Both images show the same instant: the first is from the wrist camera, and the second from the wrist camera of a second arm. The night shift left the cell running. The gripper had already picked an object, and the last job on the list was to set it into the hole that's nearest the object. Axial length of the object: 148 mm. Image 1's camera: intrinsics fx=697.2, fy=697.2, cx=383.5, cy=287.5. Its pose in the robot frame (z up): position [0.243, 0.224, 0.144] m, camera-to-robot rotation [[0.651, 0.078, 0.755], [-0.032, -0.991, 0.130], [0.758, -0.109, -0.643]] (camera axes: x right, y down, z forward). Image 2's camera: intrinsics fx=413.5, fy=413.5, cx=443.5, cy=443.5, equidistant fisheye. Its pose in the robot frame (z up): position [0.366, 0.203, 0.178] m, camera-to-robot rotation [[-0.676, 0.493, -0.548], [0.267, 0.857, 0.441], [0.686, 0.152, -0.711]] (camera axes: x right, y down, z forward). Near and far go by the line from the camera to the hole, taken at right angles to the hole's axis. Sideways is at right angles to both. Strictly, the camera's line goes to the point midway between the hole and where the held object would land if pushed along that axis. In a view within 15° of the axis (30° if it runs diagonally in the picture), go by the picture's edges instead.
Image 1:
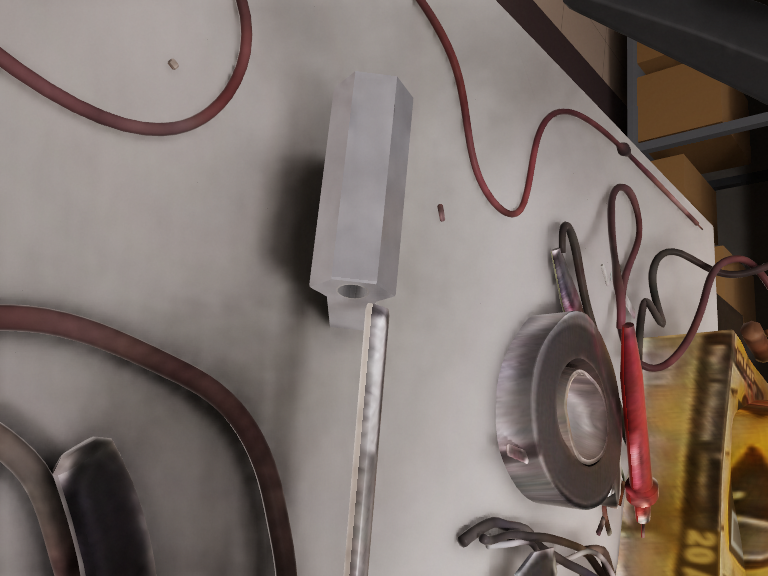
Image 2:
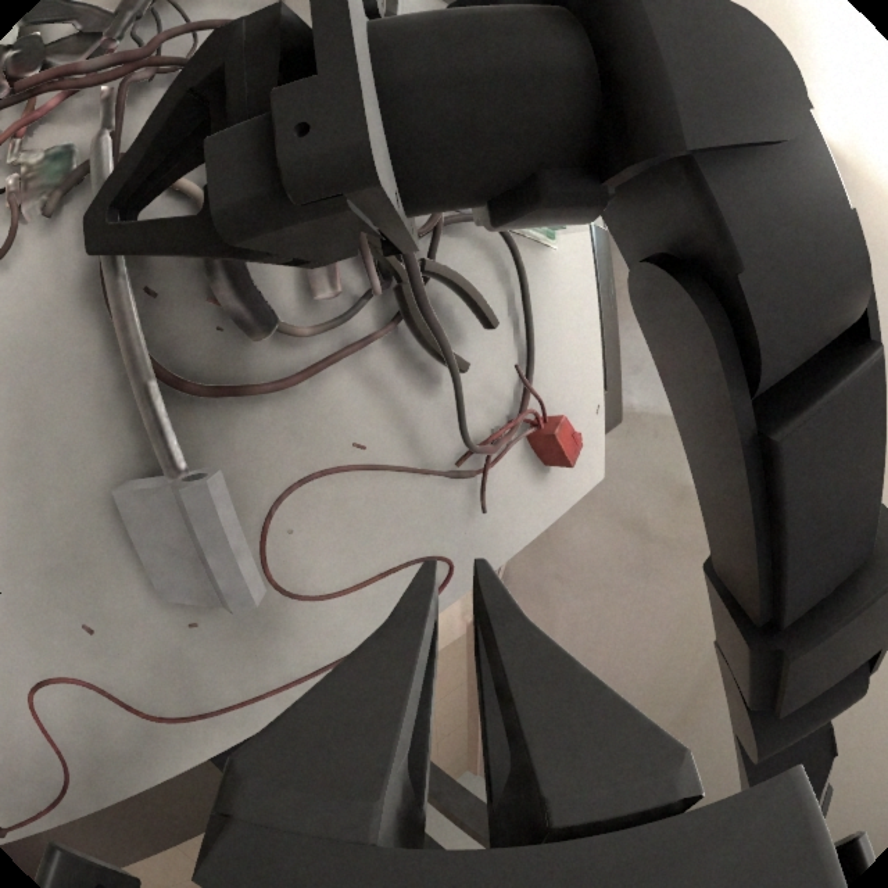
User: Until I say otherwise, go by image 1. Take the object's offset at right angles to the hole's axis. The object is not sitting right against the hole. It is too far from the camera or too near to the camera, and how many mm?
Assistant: Too far from the camera, by 2.0 mm.

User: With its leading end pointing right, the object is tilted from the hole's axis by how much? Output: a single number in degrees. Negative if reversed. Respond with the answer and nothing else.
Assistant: -1

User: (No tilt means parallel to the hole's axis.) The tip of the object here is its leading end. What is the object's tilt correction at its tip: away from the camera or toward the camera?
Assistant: The tip needs 5° away from the camera.
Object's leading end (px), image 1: (377, 303)
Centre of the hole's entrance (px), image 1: (352, 291)
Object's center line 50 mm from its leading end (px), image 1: (359, 524)
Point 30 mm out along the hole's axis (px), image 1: (338, 421)
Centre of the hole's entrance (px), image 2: (194, 477)
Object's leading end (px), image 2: (179, 480)
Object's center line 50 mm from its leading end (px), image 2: (130, 336)
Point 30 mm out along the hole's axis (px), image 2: (169, 393)
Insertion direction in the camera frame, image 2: [0.13, 0.93, 0.33]
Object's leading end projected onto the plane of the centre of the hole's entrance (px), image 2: (181, 485)
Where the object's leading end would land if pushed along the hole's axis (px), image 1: (378, 296)

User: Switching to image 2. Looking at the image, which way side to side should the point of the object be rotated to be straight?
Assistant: Left

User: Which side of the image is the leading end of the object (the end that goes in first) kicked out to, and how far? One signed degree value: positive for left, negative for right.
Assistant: -4°
